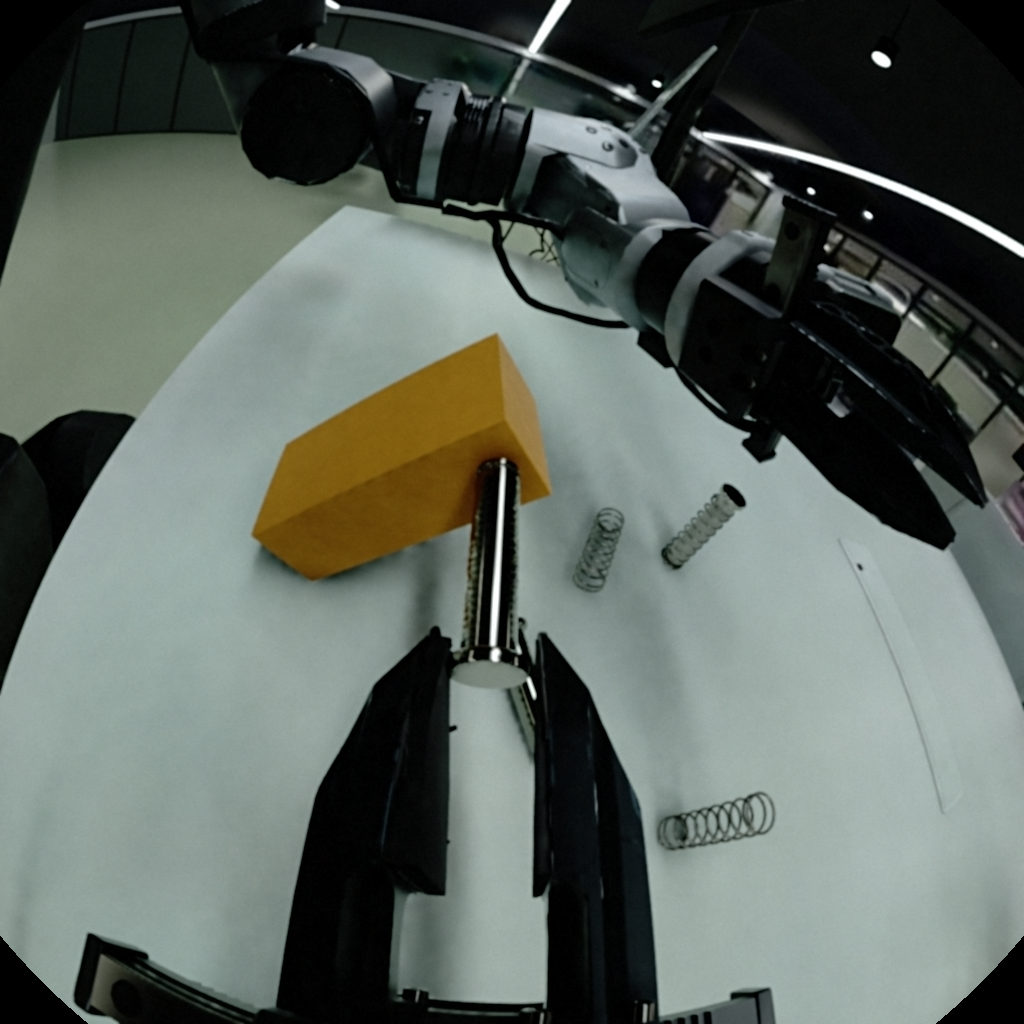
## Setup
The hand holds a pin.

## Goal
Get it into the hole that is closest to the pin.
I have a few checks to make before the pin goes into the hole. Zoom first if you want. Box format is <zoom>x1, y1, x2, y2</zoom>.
<zoom>390, 380, 630, 620</zoom>
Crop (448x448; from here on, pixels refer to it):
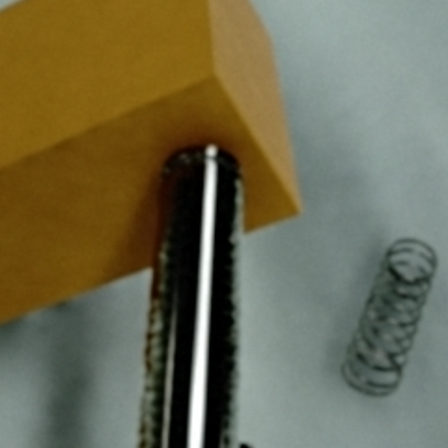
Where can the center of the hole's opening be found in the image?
(200, 200)
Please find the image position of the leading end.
(202, 172)
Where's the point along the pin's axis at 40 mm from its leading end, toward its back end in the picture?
(189, 410)
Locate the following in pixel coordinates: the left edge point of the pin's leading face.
(161, 172)
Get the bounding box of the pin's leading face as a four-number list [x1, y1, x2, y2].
[162, 142, 242, 200]
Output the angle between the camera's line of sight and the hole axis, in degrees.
46°
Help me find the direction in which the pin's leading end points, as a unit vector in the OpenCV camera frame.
[0.02, -0.76, 0.65]
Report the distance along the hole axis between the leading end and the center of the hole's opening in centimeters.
0.27 cm
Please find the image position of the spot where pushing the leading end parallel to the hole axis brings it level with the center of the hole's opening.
(201, 160)
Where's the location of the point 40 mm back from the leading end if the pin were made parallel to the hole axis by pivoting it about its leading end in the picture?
(217, 407)
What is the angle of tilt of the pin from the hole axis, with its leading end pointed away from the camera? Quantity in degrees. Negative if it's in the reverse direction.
0
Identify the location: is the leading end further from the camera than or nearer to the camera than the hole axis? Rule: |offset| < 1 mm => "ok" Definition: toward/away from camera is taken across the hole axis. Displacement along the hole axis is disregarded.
Nearer
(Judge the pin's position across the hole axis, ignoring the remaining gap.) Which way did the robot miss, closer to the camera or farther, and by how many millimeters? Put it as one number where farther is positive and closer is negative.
-8.6 mm
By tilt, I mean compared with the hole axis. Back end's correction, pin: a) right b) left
a
